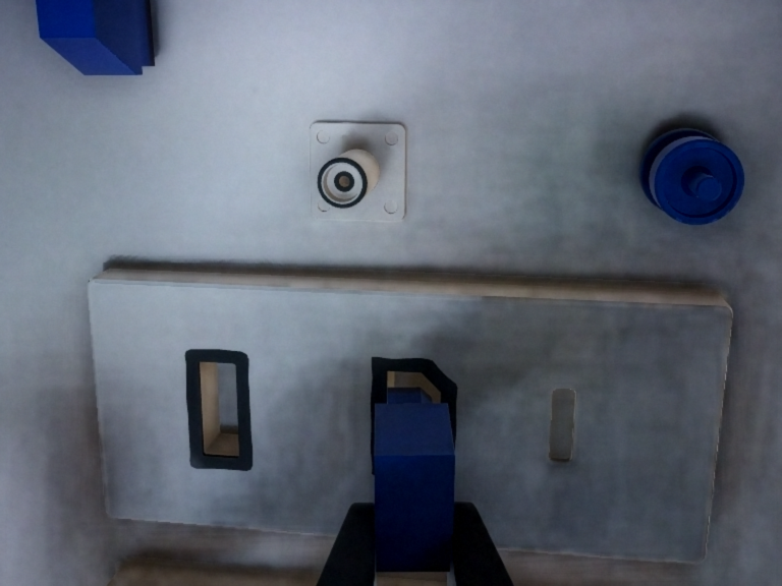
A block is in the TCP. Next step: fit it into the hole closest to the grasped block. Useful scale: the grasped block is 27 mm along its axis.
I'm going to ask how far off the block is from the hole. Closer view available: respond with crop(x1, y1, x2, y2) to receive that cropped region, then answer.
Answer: crop(270, 290, 500, 520)
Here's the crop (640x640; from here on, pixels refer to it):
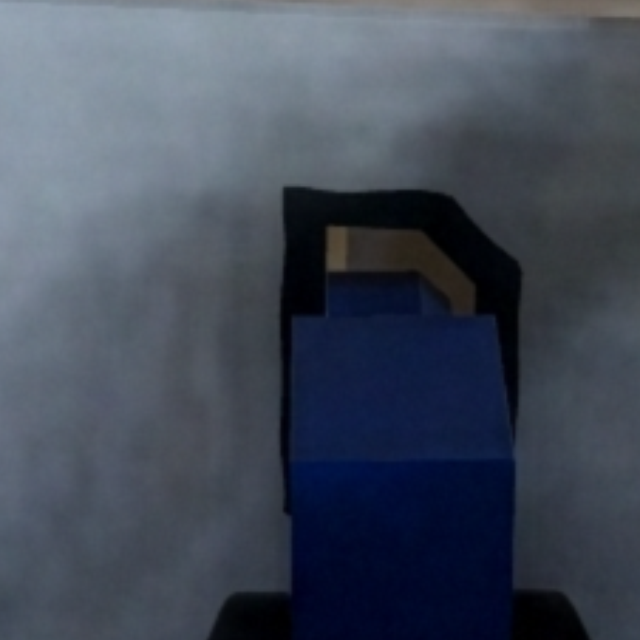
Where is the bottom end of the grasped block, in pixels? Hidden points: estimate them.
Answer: (387, 385)
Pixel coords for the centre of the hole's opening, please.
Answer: (398, 360)
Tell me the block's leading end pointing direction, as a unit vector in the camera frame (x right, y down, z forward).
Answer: [-0.01, -0.35, 0.94]
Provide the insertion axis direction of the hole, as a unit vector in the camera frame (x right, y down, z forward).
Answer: [0.13, -0.25, 0.96]
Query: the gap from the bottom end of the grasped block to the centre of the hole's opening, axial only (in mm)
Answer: 3.9
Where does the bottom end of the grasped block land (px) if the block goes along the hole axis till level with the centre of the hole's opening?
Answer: (394, 362)
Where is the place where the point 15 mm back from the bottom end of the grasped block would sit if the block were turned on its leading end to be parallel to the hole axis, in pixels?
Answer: (359, 488)
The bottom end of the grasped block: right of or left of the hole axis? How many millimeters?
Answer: 0.2 mm left
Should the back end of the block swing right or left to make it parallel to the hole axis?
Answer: left
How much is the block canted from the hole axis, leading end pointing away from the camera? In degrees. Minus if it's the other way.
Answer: -3.6
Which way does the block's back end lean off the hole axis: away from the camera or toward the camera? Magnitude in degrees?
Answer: 3.6° away
